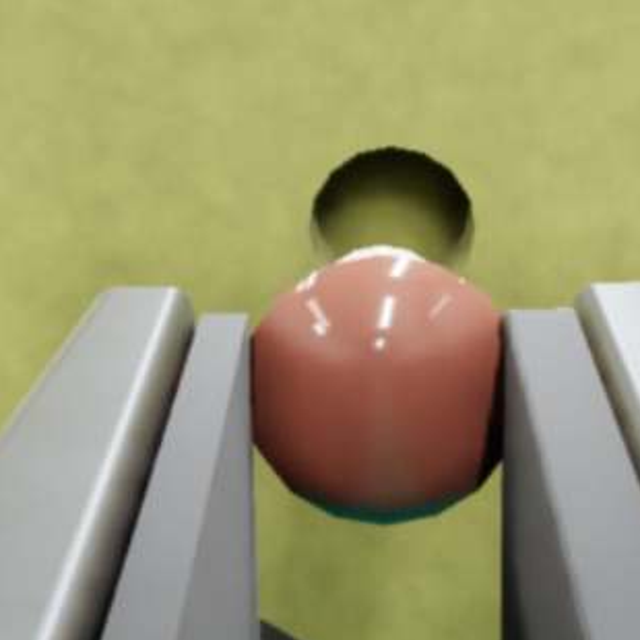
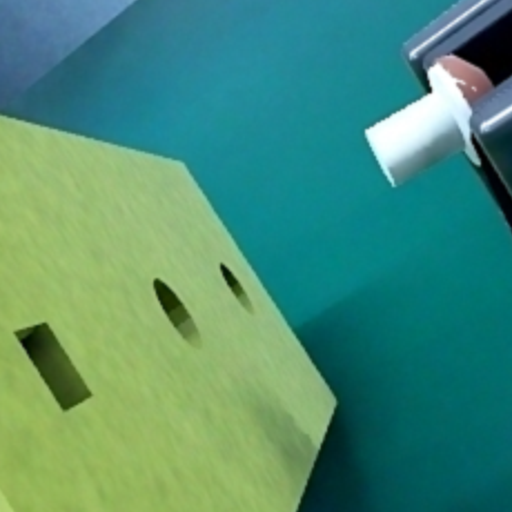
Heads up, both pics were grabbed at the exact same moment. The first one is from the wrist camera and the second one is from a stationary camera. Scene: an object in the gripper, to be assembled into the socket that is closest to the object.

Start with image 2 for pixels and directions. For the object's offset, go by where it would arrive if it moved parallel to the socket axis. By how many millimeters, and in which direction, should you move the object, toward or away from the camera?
2 mm away from the camera

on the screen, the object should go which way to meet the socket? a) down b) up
a

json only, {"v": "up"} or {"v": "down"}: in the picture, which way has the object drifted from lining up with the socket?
{"v": "up"}

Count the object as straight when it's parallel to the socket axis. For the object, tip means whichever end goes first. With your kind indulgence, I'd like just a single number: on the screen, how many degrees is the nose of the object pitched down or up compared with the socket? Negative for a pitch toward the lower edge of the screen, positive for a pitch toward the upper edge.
+5°

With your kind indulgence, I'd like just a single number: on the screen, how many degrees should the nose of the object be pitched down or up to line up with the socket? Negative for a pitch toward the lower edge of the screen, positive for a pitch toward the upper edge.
-5°

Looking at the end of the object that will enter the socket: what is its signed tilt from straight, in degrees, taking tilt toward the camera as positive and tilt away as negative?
3°

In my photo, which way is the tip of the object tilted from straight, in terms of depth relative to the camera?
Toward the camera

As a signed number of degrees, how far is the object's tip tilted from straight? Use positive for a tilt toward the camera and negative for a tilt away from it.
+3°
